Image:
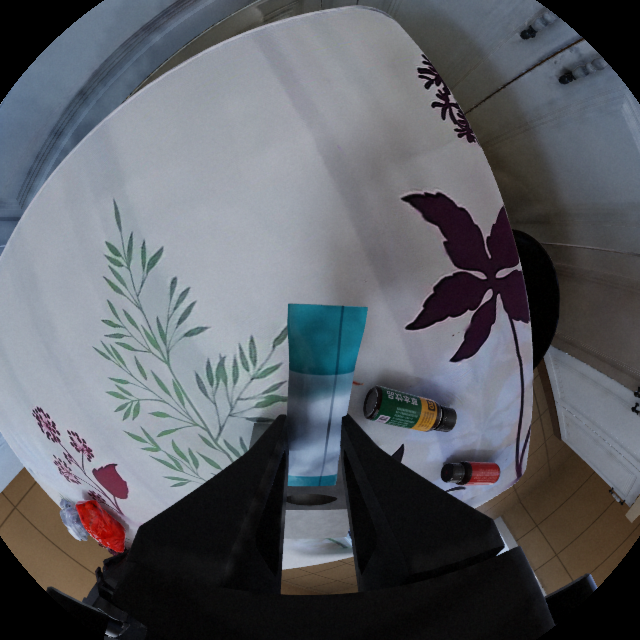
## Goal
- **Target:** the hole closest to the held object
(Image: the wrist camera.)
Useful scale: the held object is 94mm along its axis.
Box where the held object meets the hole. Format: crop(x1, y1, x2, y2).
crop(160, 320, 430, 590)
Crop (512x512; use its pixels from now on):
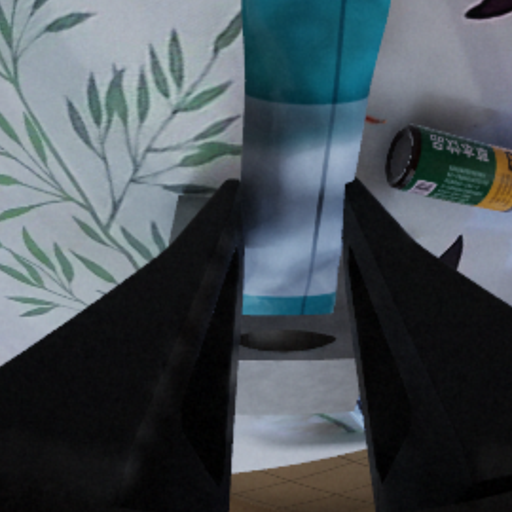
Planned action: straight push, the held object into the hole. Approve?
Not yet. Tilt the held object's tail end 5° further from the camera, pivoting on its leading end. Shift the held object 2.9 mm further from the camera. Then push it straight in.
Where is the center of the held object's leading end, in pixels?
[284, 314]
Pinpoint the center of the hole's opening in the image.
[283, 340]
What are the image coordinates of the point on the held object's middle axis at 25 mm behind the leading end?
[291, 256]
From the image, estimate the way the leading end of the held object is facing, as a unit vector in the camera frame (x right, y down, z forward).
[-0.08, 0.93, 0.35]
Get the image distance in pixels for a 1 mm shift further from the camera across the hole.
2.6
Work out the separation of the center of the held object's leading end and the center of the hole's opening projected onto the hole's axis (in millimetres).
16.8
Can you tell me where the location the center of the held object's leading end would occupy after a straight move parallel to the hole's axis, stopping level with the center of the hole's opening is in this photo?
[281, 348]
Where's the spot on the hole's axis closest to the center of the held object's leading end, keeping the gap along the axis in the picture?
[287, 306]
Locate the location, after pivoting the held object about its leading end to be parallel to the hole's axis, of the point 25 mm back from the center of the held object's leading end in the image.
[291, 250]
